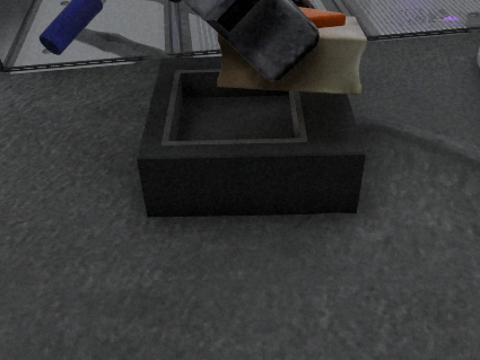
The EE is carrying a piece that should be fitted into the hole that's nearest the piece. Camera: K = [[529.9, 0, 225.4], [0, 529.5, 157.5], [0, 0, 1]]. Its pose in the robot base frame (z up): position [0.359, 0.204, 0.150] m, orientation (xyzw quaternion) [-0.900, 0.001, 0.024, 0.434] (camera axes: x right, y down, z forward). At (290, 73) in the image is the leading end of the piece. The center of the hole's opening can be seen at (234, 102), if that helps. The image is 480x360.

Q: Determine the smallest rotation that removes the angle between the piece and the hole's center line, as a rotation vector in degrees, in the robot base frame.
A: [15, -3, 0]
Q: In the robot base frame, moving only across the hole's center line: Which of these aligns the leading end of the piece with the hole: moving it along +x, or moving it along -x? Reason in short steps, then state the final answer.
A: Move right ≈ -22.0 mm, along [1.00, -0.03, 0.00]
Move to the far side ≈ 10.5 mm, along [0.03, 1.00, 0.00]
x: -22.0 × 1.0 + 10.5 × 0.03 = -21.7 mm
So: -x
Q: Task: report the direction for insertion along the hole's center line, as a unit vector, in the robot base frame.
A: [0.00, 0.00, -1.00]
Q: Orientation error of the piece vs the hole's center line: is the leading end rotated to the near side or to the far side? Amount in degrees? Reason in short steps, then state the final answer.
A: If it were straight, the piece would be seen about 61° from end-on
It's seen about 76° from end-on
Its upper end leans 76 - 61 = 15° to the far side, so its leading end points to the near side
So: near side, 15 deg
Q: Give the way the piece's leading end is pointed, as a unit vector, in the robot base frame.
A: [-0.05, -0.27, -0.96]
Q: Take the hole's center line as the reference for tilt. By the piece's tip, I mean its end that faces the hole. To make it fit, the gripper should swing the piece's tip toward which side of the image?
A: Right
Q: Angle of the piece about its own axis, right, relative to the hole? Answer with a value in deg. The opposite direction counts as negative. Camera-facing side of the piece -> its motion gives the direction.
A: -7
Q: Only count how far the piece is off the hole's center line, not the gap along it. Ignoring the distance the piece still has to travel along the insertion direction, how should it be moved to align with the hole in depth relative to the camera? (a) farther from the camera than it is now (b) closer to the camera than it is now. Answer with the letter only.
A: a
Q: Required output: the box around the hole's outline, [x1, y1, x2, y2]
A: [168, 69, 300, 141]
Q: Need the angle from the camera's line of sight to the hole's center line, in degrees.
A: 57 deg
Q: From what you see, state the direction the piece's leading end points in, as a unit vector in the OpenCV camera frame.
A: [-0.02, 0.92, 0.39]
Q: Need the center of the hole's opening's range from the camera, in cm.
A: 22.2 cm
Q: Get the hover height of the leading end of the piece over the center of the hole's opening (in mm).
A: 19.4 mm
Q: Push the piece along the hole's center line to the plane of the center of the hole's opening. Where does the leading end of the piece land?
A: (288, 116)
